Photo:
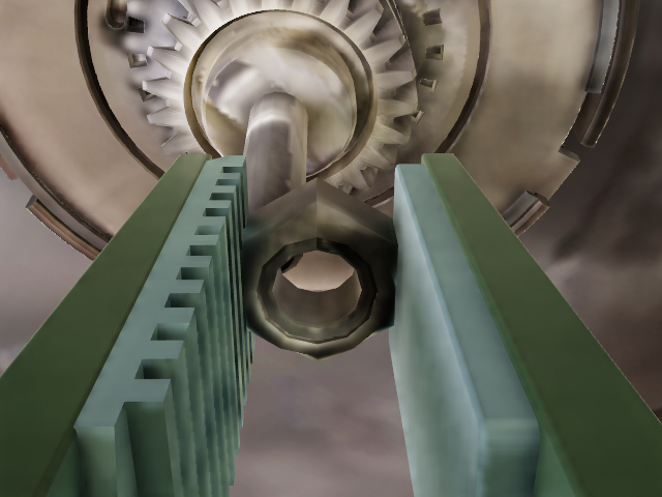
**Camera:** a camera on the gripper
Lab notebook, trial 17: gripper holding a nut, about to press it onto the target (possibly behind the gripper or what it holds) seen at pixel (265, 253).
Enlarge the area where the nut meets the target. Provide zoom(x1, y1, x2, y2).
zoom(200, 140, 490, 430)
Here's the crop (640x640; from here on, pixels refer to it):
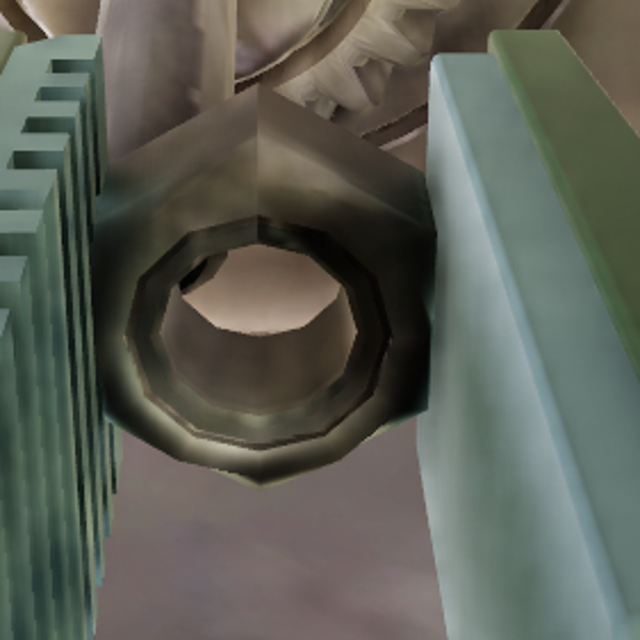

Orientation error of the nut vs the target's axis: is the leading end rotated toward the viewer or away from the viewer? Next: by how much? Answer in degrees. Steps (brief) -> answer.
If it were straight, the nut would be seen about 38° from end-on
It's seen about 27° from end-on
Its tail end leans 38 - 27 = 11° toward the viewer, so its leading end points away from the viewer
=> away, 11°

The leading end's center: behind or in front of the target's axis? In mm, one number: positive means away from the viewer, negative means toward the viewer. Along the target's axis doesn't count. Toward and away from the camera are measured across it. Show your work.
Leading end at [259, 258], target at [146, 250]
Gap along the axis ≈ 3.0 mm
Pushed straight on, it lands at [259, 223]
Its miss has a component of 33.0 px toward the viewer
Scale that way ≈ 14.66 px/mm
Offset = 33.0 / 14.66 = 2.3 mm
=> -2.3

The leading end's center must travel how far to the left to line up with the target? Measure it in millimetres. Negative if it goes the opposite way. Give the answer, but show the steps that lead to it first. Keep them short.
Leading end at [259, 258], target at [146, 250]
Gap along the axis ≈ 3.0 mm
Pushed straight on, it lands at [259, 223]
Its miss has a component of 112.1 px to the right
Scale that way ≈ 18.5 px/mm
Offset = 112.1 / 18.5 = 6.1 mm
=> 6.1

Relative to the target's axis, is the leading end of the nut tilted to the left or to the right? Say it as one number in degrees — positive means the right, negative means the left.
1

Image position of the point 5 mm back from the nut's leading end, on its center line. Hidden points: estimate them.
[258, 303]

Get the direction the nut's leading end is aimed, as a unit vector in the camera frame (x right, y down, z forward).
[-0.01, -0.44, 0.90]

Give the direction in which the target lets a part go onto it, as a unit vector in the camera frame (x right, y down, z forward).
[-0.01, -0.61, 0.79]

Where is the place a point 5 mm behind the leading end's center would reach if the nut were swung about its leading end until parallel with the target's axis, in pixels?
[259, 321]
